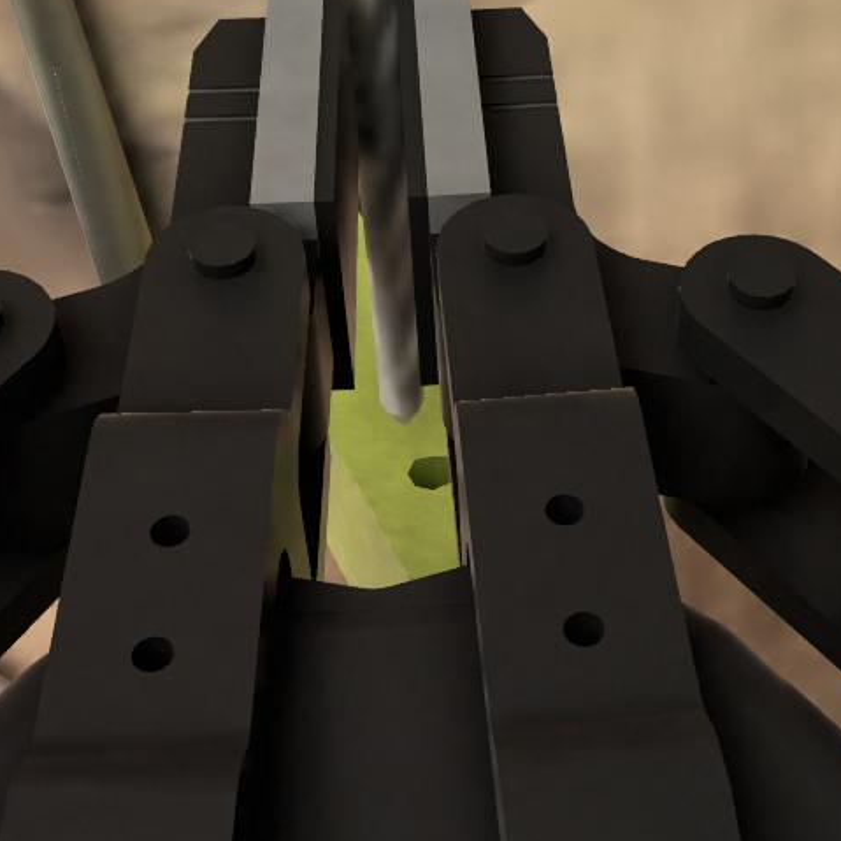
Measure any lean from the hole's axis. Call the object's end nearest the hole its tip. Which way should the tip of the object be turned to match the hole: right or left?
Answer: Right
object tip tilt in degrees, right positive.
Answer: -5
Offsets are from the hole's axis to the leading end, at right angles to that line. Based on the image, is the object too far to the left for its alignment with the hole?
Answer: Yes
